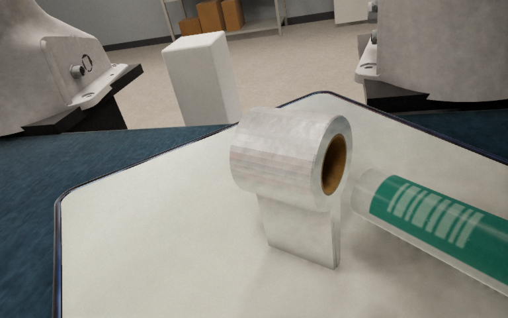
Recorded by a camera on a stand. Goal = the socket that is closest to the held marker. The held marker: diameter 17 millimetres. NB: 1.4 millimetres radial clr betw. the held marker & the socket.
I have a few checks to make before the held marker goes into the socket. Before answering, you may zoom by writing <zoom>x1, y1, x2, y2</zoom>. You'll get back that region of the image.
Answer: <zoom>228, 38, 508, 318</zoom>
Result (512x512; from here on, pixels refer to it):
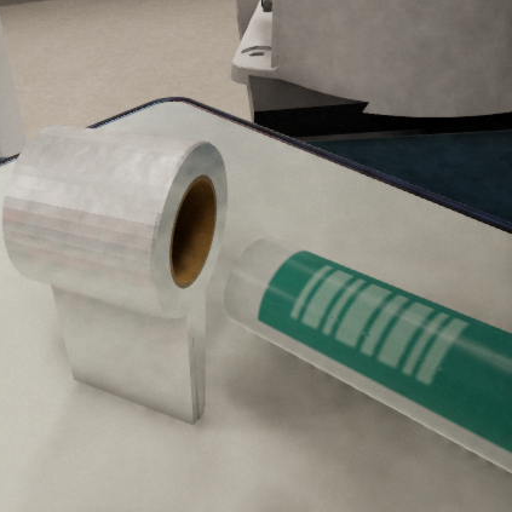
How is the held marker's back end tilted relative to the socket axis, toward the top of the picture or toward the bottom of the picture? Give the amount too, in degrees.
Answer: down, 11 deg
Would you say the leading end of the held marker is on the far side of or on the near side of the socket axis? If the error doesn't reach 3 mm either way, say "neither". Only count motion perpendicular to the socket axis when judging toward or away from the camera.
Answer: far side
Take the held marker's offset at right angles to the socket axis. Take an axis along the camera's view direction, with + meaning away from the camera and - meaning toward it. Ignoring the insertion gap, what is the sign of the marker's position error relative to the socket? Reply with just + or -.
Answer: +
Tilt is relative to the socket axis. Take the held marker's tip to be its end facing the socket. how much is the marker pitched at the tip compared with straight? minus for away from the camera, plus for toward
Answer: -14°
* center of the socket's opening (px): [194, 232]
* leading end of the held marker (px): [251, 278]
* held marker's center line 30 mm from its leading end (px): [422, 359]
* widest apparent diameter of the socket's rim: 105 px
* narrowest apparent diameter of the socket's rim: 38 px
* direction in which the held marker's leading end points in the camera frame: [-0.60, -0.33, 0.73]
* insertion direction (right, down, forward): [-0.81, -0.18, 0.56]
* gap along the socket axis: 11 mm
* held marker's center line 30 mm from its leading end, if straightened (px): [442, 323]
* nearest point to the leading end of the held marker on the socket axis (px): [253, 244]
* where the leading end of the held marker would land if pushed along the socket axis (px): [194, 265]
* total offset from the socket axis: 7 mm
